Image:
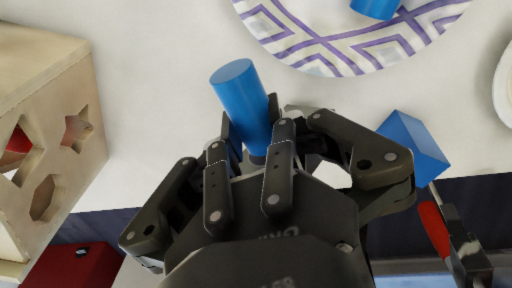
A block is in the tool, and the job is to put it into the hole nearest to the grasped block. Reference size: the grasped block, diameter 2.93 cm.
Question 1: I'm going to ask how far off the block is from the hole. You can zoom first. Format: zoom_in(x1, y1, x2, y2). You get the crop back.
zoom_in(190, 50, 340, 200)
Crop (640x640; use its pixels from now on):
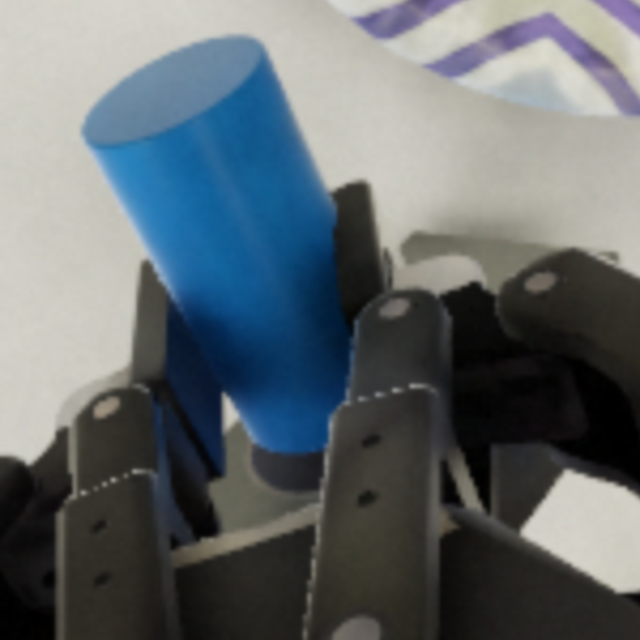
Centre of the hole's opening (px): (329, 431)
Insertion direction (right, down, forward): [0.38, 0.73, 0.57]
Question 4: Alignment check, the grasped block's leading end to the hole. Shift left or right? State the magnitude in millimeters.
Left, 2.2 mm
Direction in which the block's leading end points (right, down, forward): [0.39, 0.73, 0.57]
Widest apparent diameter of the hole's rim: 168 px
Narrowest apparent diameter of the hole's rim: 101 px
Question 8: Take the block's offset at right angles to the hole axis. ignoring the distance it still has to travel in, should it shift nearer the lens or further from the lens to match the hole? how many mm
further from the lens, 4.5 mm
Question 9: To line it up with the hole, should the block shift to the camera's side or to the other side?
the other side
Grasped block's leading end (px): (324, 394)
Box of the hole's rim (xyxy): [252, 375, 409, 492]
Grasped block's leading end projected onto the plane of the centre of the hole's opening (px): (346, 440)
